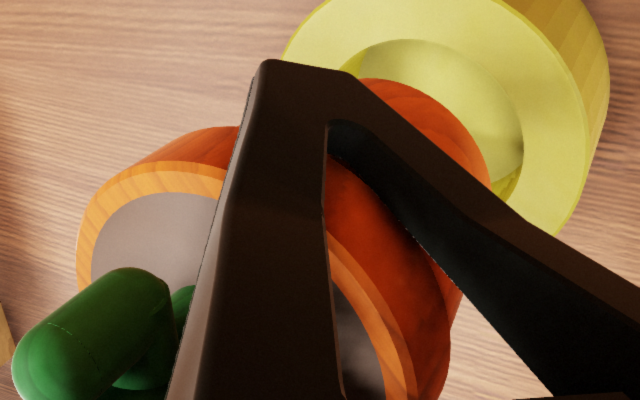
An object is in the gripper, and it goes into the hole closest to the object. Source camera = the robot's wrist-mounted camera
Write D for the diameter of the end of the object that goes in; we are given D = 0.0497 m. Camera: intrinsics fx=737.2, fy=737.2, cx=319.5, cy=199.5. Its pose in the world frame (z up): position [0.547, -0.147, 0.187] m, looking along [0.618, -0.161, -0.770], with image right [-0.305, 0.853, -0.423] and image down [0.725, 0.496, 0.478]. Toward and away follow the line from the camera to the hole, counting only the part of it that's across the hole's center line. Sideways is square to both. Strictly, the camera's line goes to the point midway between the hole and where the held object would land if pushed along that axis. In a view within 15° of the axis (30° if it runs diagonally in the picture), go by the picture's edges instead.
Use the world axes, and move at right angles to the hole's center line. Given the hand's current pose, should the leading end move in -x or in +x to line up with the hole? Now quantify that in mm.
+x, 6.5 mm

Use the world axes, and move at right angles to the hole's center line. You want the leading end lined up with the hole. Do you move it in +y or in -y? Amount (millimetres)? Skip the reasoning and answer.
-y, 1.2 mm

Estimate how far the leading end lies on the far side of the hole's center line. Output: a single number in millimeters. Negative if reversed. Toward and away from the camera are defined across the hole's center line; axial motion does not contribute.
-6.6

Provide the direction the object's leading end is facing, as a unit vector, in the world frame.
[0.00, 0.06, -1.00]

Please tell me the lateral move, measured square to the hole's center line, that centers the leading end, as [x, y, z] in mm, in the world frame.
[6.5, -1.2, 0.0]

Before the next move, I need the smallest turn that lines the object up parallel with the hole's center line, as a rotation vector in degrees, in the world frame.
[-4, 0, 0]

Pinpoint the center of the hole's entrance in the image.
(416,142)

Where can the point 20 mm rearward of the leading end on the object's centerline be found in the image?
(339,229)

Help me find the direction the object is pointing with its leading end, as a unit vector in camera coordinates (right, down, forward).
[0.47, -0.44, 0.76]

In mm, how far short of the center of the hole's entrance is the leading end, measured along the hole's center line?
30.0 mm

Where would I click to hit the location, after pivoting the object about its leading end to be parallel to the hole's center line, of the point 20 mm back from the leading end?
(345,233)

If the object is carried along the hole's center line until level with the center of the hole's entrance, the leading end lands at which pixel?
(431,123)
